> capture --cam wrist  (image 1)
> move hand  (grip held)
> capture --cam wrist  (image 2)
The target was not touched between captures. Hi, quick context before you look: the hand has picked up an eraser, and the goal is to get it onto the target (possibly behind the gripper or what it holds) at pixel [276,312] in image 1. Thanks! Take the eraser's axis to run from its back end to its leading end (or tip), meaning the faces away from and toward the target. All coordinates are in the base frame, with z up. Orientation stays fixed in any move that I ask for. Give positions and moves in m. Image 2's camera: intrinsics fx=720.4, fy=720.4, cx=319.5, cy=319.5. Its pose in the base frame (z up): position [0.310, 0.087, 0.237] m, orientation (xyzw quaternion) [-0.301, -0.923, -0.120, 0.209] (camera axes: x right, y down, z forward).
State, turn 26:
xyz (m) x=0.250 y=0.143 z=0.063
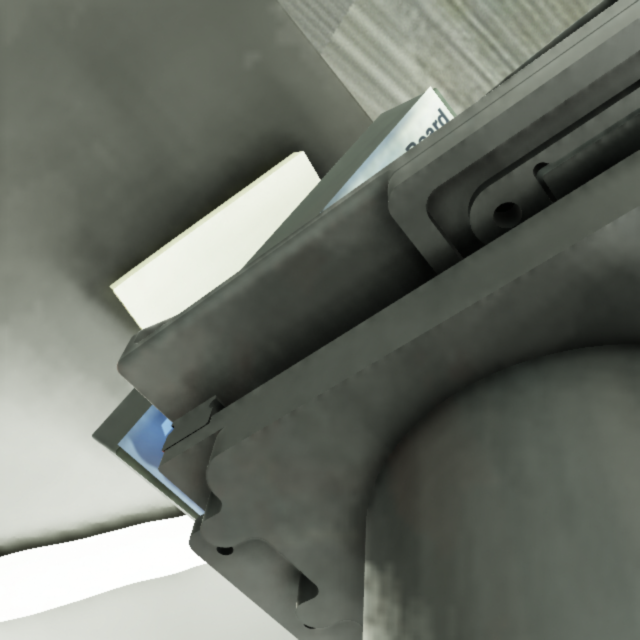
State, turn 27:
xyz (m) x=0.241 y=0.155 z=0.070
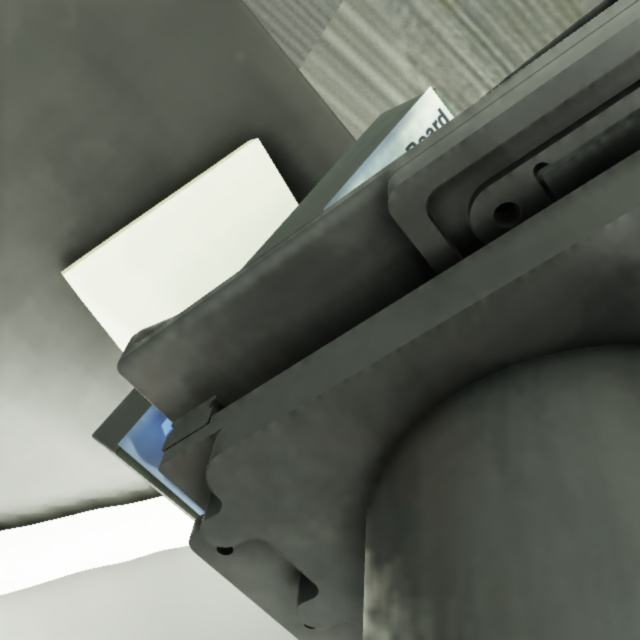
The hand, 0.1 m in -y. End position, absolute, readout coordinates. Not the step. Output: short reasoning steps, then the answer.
Now at x=0.241 y=0.155 z=0.070
Move by x=0.000 y=-0.100 z=0.000
x: 0.241 + 0.000 = 0.241
y: 0.155 - 0.100 = 0.055
z: 0.070 + 0.000 = 0.070
=> x=0.241 y=0.055 z=0.070
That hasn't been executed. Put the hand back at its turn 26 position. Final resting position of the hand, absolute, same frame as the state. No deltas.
x=0.250 y=0.143 z=0.063
